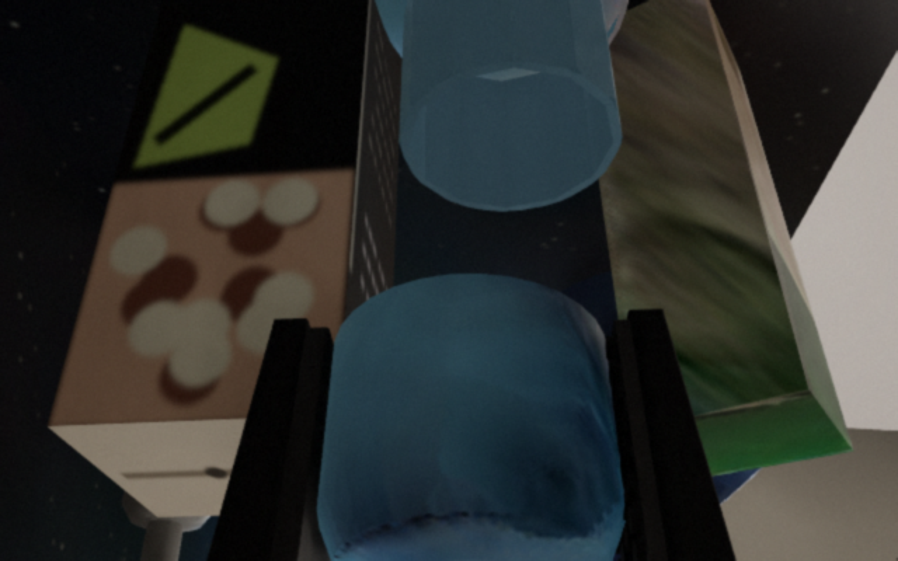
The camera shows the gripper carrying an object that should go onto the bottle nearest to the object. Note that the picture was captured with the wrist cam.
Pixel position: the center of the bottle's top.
(511, 145)

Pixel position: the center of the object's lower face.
(469, 360)

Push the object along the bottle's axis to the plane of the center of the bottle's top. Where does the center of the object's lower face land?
(467, 200)

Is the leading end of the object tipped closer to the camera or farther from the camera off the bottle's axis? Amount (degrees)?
Farther, 7 degrees

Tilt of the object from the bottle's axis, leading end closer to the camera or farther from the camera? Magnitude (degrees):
Farther, 7 degrees

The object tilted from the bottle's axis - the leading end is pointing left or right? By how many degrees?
0 degrees

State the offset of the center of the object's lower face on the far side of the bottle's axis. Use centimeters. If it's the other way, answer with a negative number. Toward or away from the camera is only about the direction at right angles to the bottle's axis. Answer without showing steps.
1.27

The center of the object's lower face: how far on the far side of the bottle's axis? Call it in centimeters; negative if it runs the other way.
1.27

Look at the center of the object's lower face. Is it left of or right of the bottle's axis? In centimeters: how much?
Left, 0.70 cm

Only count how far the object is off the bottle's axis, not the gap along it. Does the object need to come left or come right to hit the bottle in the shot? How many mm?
Right, 7.0 mm
